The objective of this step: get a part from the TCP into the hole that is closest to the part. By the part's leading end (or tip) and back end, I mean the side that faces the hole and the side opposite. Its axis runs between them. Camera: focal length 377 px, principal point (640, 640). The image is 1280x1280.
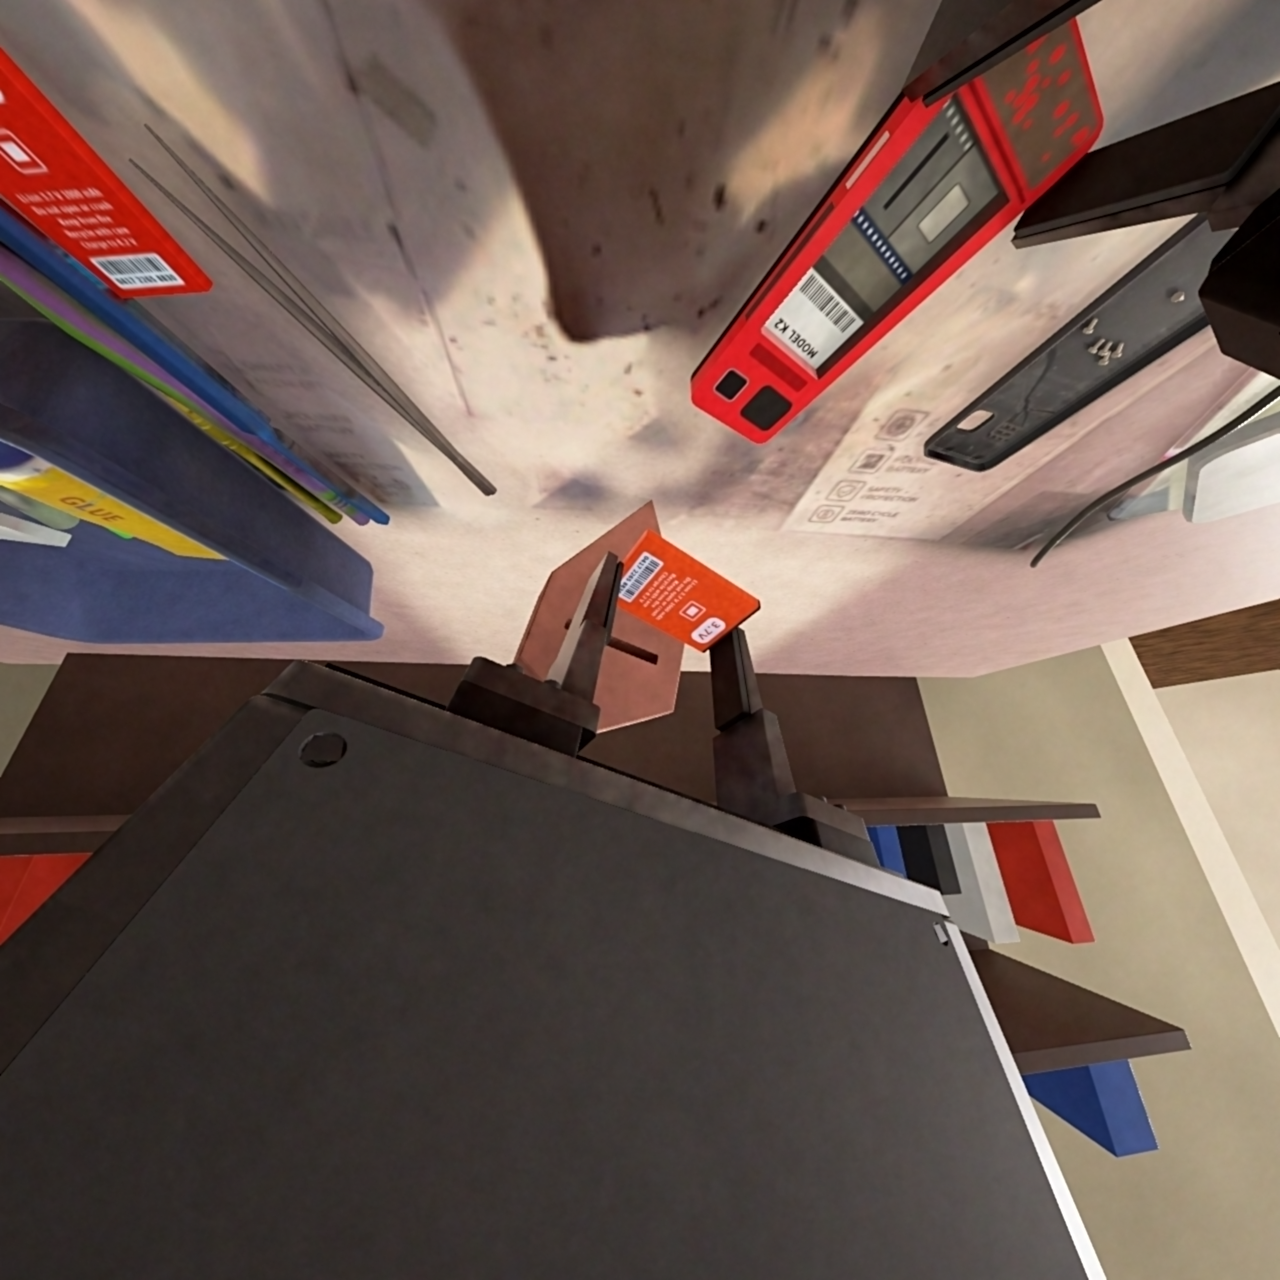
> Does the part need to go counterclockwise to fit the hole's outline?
Yes
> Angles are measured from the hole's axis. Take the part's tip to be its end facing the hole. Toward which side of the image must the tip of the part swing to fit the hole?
Right
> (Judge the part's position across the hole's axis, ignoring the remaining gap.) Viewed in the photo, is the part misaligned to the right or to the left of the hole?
Right
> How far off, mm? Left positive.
-1.2 mm
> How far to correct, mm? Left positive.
1.2 mm
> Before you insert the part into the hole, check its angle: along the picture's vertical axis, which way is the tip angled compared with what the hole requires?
Down
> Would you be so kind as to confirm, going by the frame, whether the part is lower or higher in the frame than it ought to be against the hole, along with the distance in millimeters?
Lower, 4.9 mm
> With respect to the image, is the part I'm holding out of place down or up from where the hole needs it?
down
